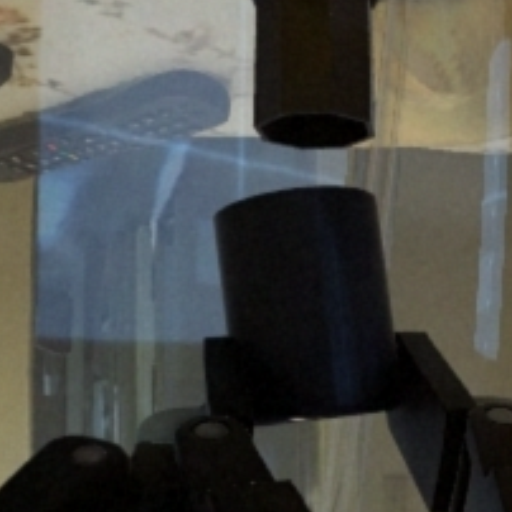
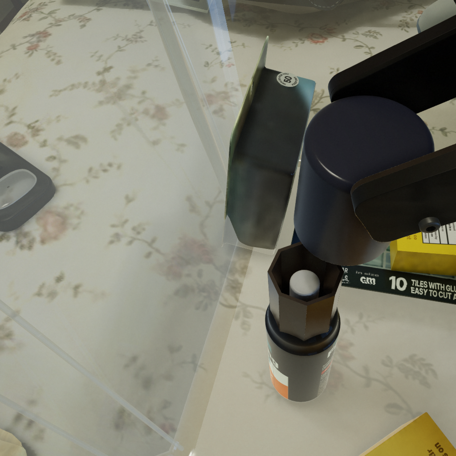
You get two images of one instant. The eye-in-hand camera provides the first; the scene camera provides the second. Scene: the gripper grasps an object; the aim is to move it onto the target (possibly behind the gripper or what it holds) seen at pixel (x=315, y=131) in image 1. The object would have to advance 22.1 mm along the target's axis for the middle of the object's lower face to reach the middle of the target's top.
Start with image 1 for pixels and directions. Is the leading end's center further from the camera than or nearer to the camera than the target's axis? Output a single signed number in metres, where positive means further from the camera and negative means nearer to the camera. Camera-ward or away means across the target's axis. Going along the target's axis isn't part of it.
-0.014

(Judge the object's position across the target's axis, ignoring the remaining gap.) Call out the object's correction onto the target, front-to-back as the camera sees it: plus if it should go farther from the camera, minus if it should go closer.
+14 mm

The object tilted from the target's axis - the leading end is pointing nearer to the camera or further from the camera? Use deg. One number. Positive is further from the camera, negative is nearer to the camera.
+0.7
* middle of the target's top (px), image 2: [305, 271]
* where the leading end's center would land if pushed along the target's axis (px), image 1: [295, 111]
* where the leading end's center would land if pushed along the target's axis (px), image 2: [337, 254]

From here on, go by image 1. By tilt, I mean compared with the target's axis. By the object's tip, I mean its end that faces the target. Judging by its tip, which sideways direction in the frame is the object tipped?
Left

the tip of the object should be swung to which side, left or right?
right
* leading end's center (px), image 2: [343, 220]
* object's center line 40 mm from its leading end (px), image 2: [366, 148]
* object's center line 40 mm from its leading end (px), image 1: [318, 399]
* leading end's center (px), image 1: [294, 209]
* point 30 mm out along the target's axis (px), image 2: [308, 224]
